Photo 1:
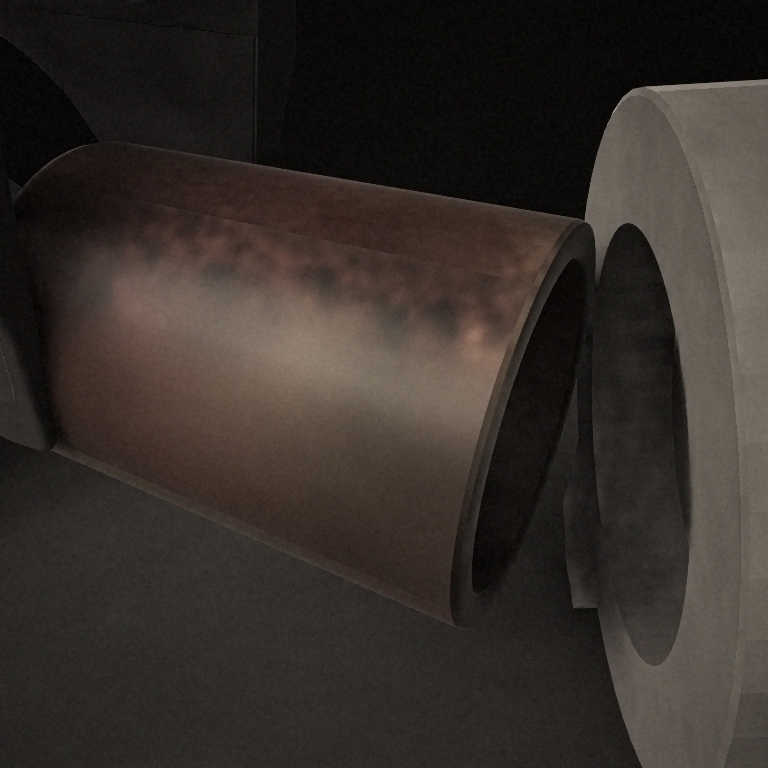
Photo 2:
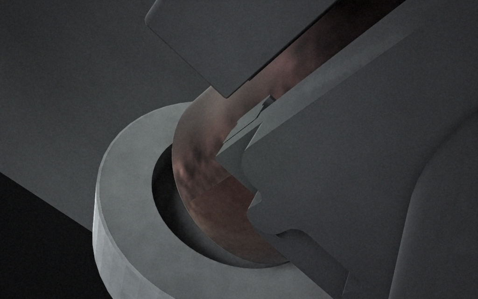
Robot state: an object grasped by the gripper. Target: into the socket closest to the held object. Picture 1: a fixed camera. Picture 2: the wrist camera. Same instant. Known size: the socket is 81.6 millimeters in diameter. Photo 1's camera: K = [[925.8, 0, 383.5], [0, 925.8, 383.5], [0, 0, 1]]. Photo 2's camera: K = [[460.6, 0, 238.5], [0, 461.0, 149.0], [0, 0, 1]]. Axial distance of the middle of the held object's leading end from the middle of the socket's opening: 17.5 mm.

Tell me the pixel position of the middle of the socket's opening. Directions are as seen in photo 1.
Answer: (630, 441)
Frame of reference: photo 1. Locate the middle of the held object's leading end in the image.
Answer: (535, 428)
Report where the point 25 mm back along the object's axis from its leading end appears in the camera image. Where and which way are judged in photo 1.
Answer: (416, 393)
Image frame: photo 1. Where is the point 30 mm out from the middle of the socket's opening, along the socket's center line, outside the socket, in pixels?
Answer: (471, 447)
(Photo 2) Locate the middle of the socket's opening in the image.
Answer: (240, 190)
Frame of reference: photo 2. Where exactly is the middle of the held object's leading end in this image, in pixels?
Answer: (255, 170)
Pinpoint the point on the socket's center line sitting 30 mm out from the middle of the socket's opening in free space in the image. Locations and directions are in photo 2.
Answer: (258, 145)
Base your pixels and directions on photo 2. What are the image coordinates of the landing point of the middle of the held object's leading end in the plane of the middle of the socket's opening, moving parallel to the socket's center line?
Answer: (245, 195)
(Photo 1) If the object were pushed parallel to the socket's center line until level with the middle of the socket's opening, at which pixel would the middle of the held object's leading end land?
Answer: (626, 424)
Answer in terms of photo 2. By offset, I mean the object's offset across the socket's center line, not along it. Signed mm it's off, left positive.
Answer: -3.1 mm
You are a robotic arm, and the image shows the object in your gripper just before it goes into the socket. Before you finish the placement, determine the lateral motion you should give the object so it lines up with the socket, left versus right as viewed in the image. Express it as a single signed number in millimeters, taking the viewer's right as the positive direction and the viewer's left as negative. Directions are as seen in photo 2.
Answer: -3.1 mm
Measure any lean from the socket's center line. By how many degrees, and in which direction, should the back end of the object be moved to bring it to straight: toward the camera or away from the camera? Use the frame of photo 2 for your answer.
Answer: 11°, away from the camera
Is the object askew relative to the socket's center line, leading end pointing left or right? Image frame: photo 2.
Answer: Left
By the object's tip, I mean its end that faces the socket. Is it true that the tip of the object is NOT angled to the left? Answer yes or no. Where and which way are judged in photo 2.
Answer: no
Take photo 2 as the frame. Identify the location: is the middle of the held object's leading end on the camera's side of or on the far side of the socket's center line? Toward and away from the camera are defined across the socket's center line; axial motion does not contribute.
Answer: Camera's side
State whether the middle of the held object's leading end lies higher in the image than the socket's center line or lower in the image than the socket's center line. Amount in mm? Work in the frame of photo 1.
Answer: 3.2 mm higher
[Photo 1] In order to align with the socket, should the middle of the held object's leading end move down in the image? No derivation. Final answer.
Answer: Yes
